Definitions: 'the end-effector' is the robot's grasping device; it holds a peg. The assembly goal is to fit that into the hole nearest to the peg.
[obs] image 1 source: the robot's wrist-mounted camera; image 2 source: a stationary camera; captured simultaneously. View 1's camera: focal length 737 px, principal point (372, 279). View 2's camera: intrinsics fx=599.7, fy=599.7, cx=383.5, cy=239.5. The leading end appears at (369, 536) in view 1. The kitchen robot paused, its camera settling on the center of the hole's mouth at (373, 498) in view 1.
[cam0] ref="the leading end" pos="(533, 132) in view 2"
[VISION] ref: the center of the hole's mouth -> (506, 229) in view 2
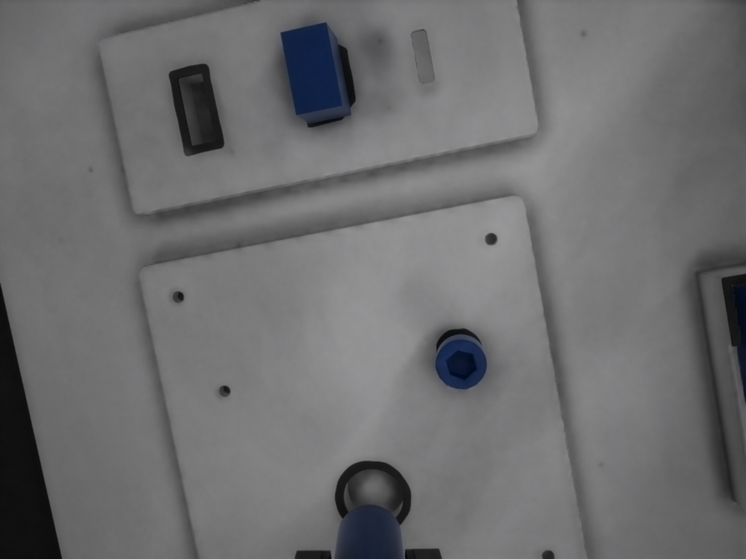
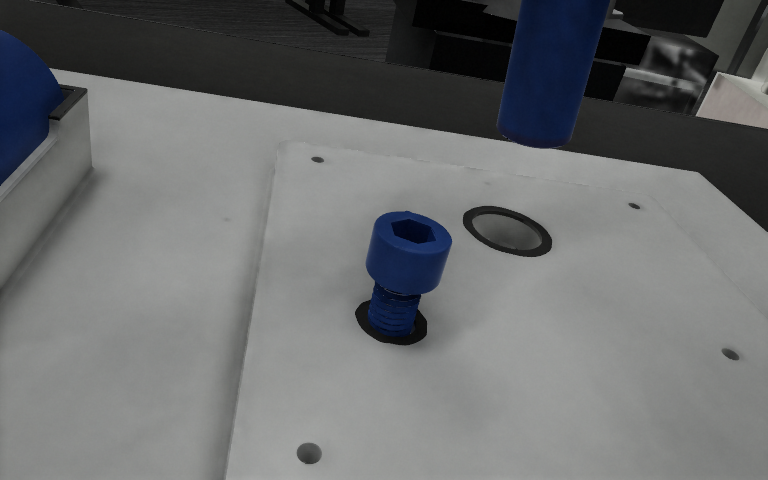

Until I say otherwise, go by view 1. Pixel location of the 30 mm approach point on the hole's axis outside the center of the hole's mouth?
(359, 544)

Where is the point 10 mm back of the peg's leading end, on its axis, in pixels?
(369, 550)

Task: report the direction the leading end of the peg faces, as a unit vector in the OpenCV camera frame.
[0.00, 0.00, 1.00]

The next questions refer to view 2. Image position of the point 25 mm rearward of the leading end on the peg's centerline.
(561, 14)

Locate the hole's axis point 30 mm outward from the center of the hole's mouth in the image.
(549, 111)

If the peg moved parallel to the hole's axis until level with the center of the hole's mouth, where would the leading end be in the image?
(499, 227)

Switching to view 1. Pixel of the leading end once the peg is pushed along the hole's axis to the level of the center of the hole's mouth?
(379, 498)

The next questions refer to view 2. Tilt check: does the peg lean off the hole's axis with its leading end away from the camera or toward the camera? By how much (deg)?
Away, 6 degrees

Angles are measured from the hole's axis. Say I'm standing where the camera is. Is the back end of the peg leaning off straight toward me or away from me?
Toward

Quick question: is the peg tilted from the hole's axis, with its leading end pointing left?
No

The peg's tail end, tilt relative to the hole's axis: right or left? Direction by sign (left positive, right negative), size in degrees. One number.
+5

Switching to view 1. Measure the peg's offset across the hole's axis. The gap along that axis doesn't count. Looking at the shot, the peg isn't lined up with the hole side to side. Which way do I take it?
Left
